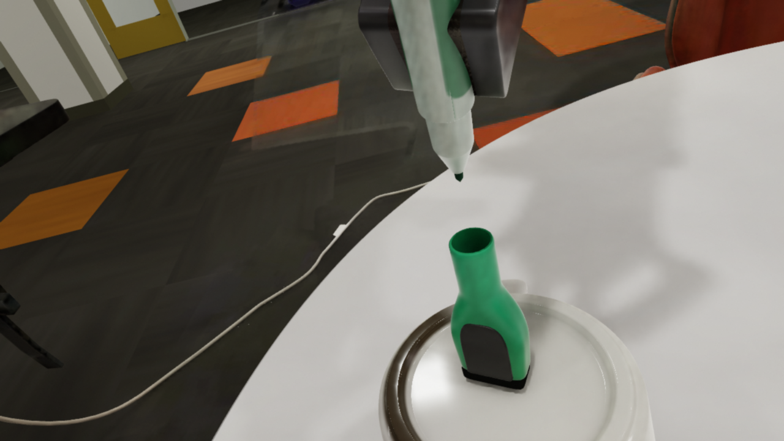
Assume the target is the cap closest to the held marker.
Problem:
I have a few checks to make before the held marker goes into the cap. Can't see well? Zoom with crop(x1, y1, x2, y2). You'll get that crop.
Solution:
crop(330, 30, 590, 290)
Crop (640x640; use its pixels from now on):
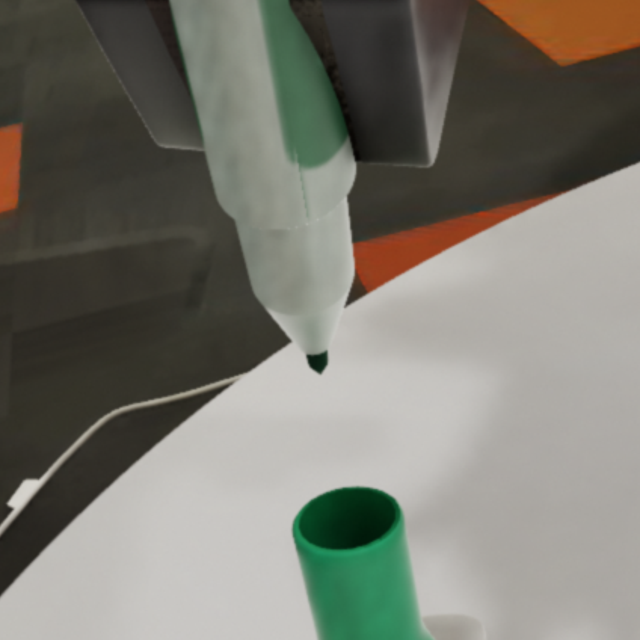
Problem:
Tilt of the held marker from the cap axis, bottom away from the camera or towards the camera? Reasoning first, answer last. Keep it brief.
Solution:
If it were straight, the held marker would be seen about 59° from end-on
It's seen about 36° from end-on
Its upper end leans 59 - 36 = 23° towards the camera, so its bottom points away from the camera
Answer: Away
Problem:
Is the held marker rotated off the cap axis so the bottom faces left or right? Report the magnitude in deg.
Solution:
Left, 1 deg
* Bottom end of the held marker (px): (320, 375)
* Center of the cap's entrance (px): (346, 518)
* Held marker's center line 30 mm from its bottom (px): (275, 124)
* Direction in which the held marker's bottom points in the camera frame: [0.22, 0.51, 0.83]
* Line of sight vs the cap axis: 53 deg
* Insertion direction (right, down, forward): [0.24, 0.80, 0.54]
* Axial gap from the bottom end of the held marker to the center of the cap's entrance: 16.0 mm
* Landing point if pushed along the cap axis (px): (348, 515)
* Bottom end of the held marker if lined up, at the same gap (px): (318, 378)
